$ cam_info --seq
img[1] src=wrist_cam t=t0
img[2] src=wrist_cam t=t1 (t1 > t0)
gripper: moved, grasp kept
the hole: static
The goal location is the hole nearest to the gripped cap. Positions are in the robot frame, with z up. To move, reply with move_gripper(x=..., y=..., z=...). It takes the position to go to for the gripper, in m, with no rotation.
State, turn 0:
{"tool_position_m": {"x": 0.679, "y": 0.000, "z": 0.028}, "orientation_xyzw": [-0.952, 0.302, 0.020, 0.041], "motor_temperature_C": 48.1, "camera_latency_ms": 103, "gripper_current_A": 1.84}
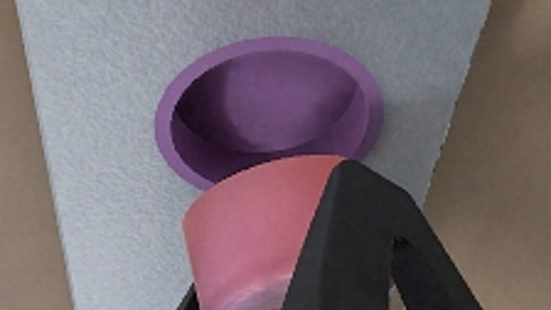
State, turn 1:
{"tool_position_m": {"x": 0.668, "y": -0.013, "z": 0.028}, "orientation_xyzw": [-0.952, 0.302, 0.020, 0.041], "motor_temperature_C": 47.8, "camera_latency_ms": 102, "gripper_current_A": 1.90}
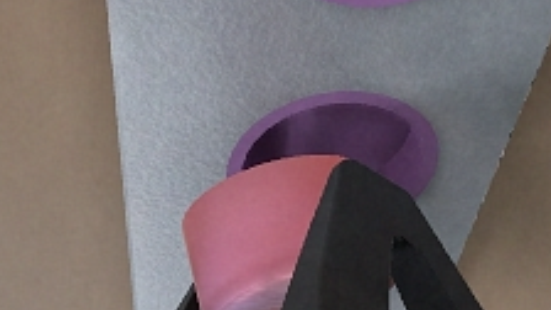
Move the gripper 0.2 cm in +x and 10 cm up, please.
move_gripper(x=0.670, y=-0.013, z=0.128)
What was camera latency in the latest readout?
102 ms
